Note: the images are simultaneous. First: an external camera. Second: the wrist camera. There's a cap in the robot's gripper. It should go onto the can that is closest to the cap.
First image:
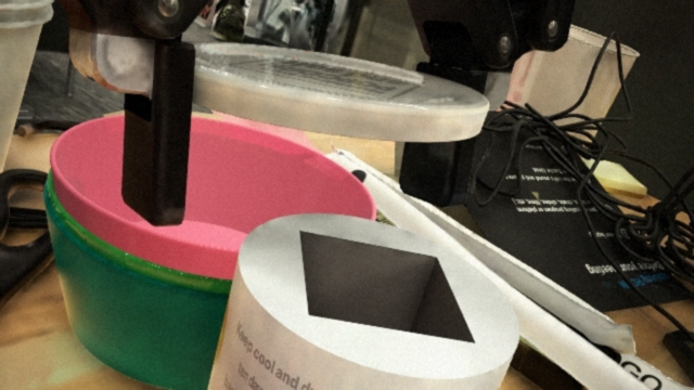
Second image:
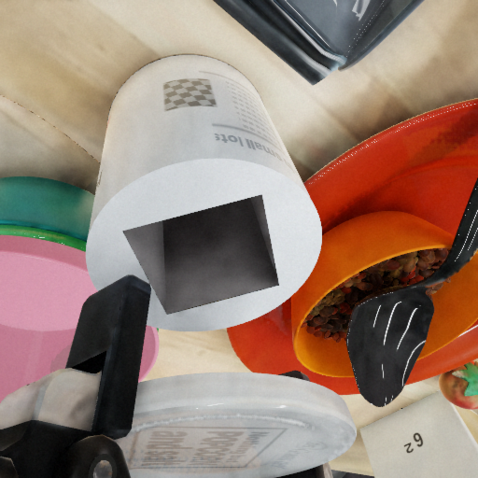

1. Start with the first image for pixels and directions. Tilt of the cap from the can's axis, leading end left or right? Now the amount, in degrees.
right, 7°
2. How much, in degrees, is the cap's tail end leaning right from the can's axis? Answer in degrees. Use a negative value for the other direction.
-7
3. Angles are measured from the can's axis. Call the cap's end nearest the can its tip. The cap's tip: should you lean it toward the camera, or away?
away
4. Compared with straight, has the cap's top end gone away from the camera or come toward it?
Away
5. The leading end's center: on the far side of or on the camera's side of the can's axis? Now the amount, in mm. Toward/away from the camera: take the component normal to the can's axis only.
far side, 3.9 mm
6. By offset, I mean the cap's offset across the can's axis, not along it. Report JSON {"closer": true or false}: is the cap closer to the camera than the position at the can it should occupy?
{"closer": false}
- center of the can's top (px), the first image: (381, 282)
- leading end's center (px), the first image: (322, 100)
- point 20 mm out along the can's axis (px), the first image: (404, 214)
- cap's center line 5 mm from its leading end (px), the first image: (325, 80)
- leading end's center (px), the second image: (212, 427)
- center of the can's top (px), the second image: (209, 261)
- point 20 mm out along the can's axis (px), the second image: (217, 310)
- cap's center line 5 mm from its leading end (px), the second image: (213, 446)
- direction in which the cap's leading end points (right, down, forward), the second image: [-0.06, -0.74, 0.66]
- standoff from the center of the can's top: 40.4 mm
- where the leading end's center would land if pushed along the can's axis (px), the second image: (199, 316)
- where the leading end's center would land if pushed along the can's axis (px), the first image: (282, 244)
